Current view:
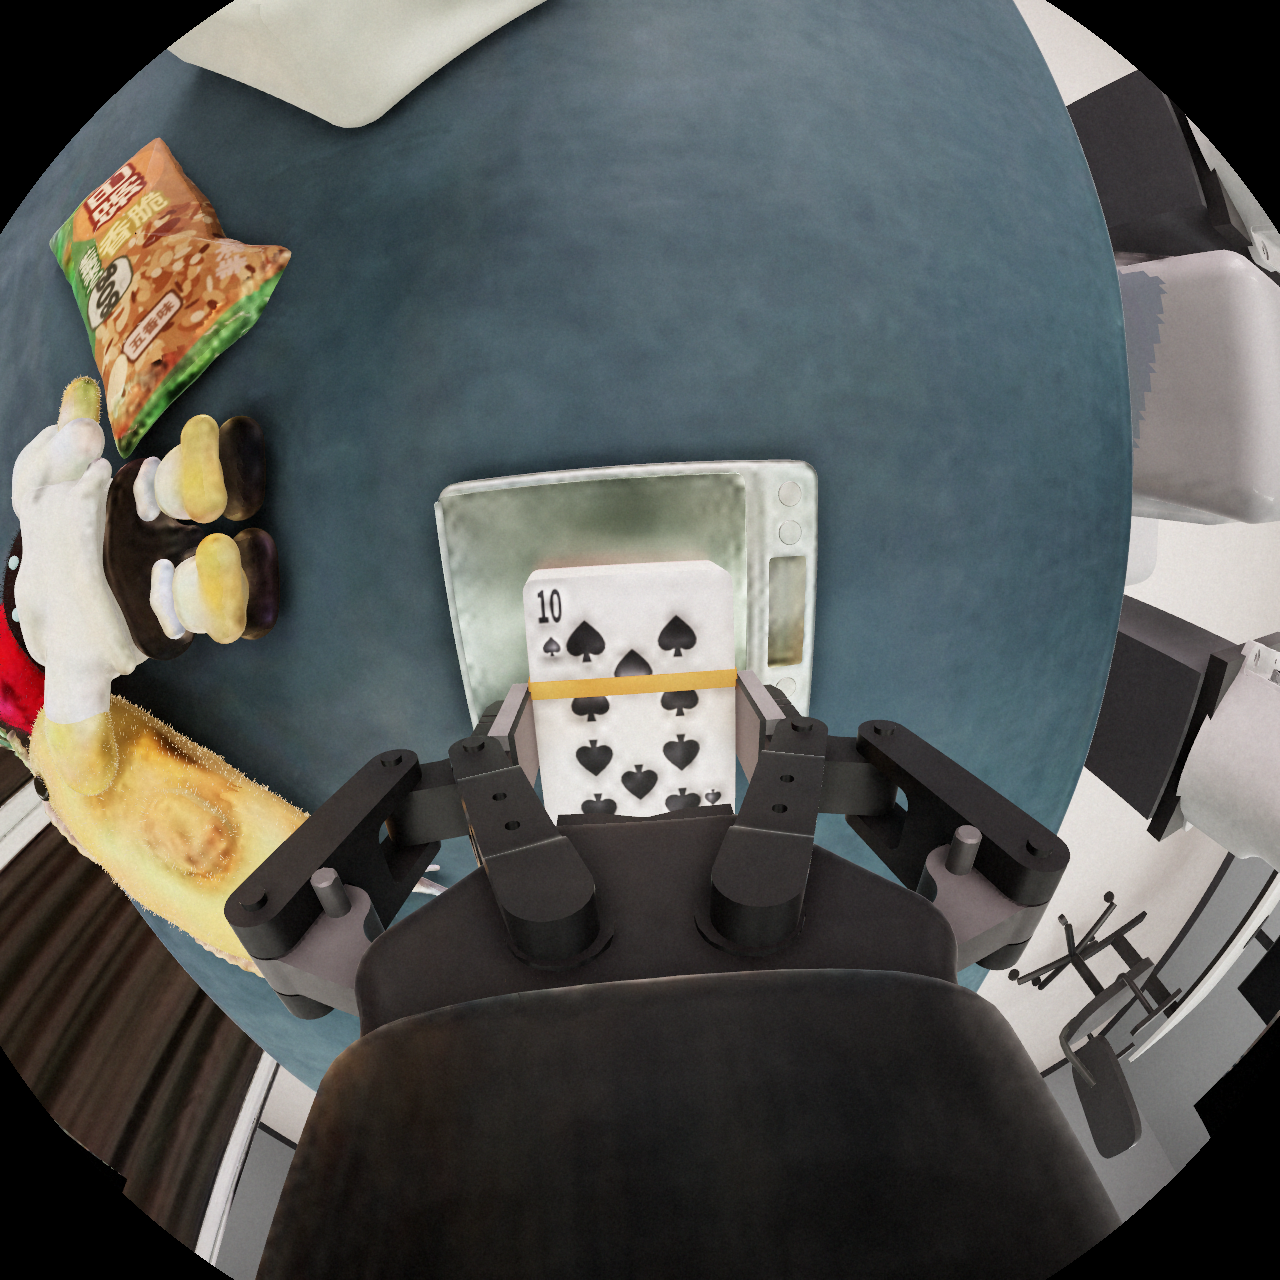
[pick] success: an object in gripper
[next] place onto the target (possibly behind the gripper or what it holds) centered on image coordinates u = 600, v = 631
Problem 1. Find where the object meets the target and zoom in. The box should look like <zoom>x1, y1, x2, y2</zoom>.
<zoom>270, 350, 840, 920</zoom>
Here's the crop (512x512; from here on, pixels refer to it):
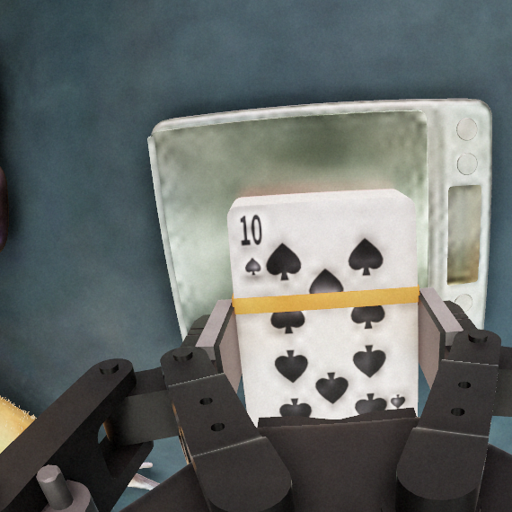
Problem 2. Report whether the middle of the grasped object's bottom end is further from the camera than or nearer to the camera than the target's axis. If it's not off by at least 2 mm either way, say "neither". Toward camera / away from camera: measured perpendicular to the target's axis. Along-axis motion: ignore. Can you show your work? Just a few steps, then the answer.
Leading end at (323, 316), target at (297, 252)
Gap along the axis ≈ 16.3 mm
Pushed straight on, it lands at (321, 297)
Its miss has a component of 45.7 px further from the camera
Scale that way ≈ 2.49 px/mm
Offset = 45.7 / 2.49 = 18.4 mm
Answer: Further
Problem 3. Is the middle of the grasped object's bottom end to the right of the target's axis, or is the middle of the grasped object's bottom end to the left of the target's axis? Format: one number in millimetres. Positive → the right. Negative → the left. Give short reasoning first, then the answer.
Leading end at (323, 316), target at (297, 252)
Gap along the axis ≈ 16.3 mm
Pushed straight on, it lands at (321, 297)
Its miss has a component of 22.7 px to the right
Scale that way ≈ 2.69 px/mm
Offset = 22.7 / 2.69 = 8.4 mm
Answer: +8.4
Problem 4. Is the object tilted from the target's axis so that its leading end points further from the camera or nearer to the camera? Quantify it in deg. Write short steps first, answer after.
If it were straight, the object would be seen about 27° from end-on
It's seen about 16° from end-on
Its back end leans 27 - 16 = 11° nearer to the camera, so its leading end points further from the camera
Answer: Further, 11 degrees
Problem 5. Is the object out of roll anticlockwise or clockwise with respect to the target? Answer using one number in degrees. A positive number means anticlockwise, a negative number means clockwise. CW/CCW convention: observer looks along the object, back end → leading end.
-1
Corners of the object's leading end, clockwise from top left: (229, 198), (403, 188), (407, 418), (252, 428)
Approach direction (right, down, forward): [-0.06, -0.34, 0.94]
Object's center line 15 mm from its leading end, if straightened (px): (326, 338)
